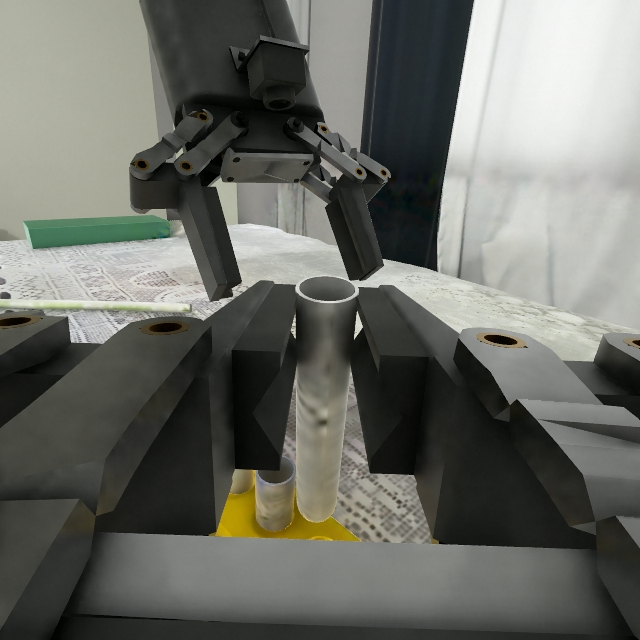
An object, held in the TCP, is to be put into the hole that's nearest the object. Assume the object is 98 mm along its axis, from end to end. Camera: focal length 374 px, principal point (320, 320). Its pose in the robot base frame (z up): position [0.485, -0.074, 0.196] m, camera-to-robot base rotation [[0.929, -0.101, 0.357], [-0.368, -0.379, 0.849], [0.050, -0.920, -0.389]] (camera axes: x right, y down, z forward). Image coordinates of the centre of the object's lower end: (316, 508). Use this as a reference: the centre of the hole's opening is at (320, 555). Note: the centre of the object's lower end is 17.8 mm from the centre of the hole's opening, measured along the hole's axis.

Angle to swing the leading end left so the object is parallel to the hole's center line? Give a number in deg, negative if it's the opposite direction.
0.3
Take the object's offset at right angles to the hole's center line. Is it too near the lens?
No
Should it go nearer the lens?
Yes
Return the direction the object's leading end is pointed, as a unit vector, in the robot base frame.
[0.06, 0.12, -0.99]
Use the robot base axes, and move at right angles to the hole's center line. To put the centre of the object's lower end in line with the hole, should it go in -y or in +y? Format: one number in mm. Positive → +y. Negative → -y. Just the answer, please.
-7.3
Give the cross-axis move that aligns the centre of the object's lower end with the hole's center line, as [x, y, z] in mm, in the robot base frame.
[-0.1, -7.3, 0.0]
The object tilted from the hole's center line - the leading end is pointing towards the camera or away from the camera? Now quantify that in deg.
8.0° away
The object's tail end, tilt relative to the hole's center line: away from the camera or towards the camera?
Towards
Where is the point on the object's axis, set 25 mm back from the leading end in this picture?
(318, 467)
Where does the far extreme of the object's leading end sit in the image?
(317, 493)
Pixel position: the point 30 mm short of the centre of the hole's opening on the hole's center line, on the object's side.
(324, 500)
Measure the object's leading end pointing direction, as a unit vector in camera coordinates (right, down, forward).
[-0.04, 0.86, 0.51]
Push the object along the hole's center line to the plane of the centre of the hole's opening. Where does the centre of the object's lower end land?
(314, 539)
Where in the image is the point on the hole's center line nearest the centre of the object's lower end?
(323, 524)
